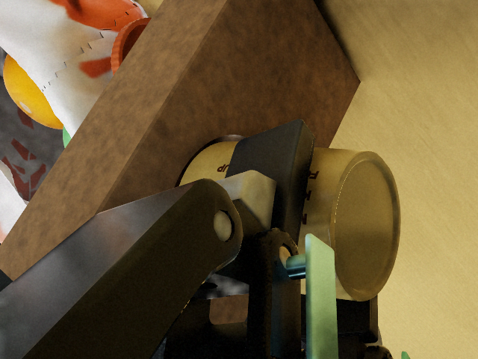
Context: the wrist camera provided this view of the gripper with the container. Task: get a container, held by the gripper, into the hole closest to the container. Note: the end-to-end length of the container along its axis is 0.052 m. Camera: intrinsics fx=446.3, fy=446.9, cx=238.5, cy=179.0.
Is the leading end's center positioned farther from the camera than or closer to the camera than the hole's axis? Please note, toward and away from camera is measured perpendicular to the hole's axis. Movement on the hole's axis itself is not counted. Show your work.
Leading end at (227, 211), hole at (227, 209)
Gap along the axis ≈ 6.6 mm
Pushed straight in, it lands at (214, 207)
Its miss has a component of 12.2 px closer to the camera
Scale that way ≈ 2.05 px/mm
Offset = 12.2 / 2.05 = 6.0 mm
Answer: closer
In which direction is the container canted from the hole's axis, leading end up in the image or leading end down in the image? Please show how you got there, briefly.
Leading end at (227, 211)
50 mm back along its center line: (364, 220)
If it were straight, that would be at (360, 253)
The difference has a component of 32.8 px up in the image
At about 3.92 px/mm, that's 32.8 / 3.92 = 8.4 mm
Its back end leans asin(8.4 / 50) = 10° that way, so its leading end points down in the image
Answer: down
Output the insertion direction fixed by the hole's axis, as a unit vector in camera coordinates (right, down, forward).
[-0.69, -0.16, 0.70]
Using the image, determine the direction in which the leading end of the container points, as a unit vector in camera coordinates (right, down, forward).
[-0.71, 0.01, 0.70]
